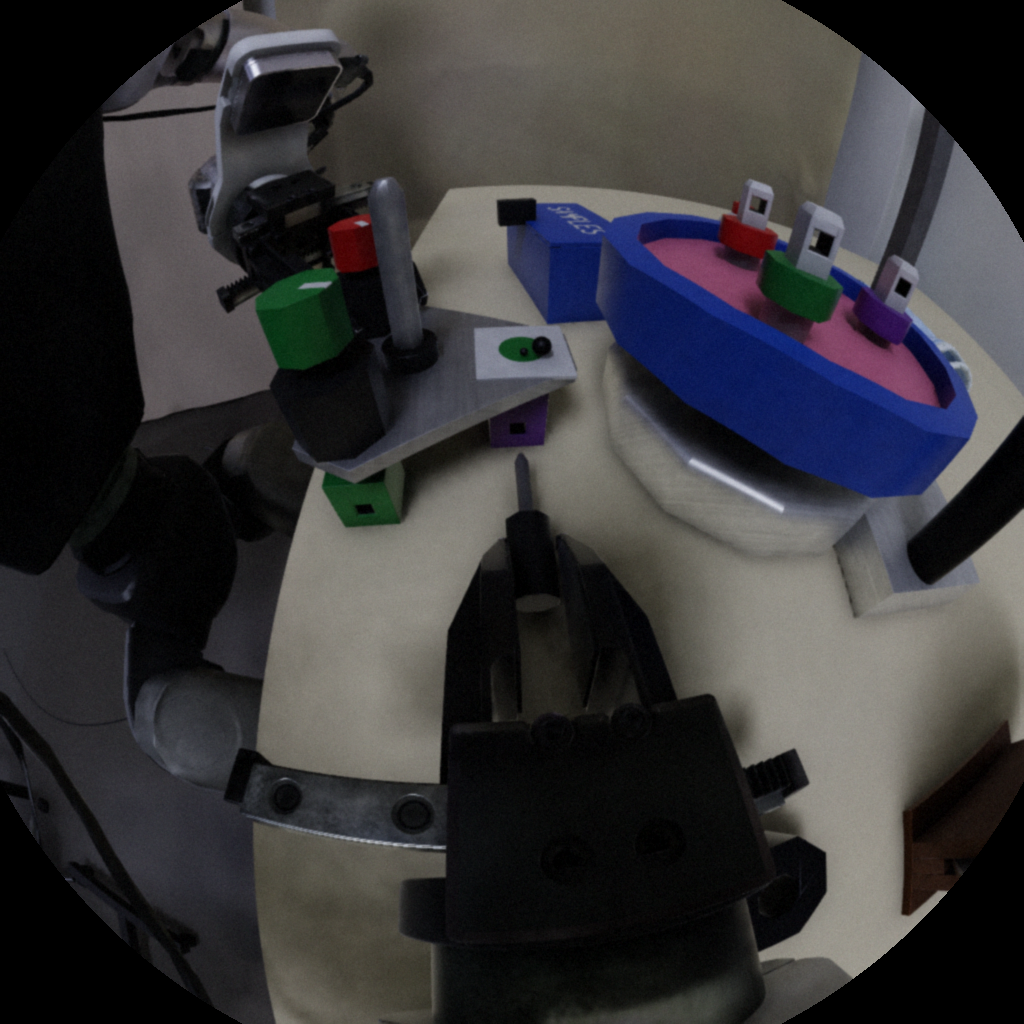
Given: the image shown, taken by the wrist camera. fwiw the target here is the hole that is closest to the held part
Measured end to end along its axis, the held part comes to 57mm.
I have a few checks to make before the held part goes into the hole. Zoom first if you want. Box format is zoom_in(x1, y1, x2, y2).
zoom_in(450, 380, 600, 530)
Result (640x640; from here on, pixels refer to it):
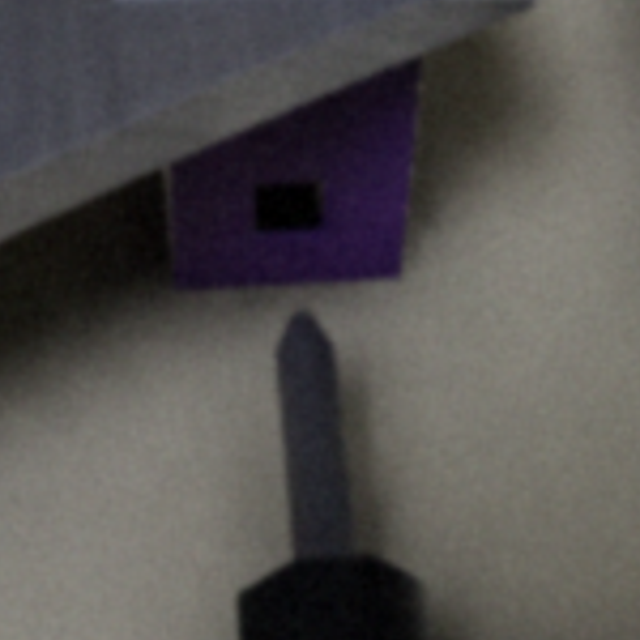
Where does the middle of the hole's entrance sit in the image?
(290, 211)
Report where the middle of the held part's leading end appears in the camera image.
(301, 317)
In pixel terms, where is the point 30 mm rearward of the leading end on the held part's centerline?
(331, 615)
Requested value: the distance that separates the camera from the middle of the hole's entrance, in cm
15.7 cm
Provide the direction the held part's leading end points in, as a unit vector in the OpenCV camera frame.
[-0.06, -0.83, 0.56]
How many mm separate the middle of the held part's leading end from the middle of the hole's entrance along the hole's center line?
15.3 mm
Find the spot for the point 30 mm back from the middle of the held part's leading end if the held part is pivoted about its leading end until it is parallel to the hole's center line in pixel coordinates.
(340, 616)
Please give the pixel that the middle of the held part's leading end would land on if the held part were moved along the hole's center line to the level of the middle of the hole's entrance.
(284, 193)
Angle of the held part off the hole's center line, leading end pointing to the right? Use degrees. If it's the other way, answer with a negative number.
1
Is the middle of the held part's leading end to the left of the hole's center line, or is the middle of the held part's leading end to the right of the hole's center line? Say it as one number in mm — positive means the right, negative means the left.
-0.3
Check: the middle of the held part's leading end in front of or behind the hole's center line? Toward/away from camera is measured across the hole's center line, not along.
in front
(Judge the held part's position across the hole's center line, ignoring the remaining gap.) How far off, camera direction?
2.5 mm too close to the camera.
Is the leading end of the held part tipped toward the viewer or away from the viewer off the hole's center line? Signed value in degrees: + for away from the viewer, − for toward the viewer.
1
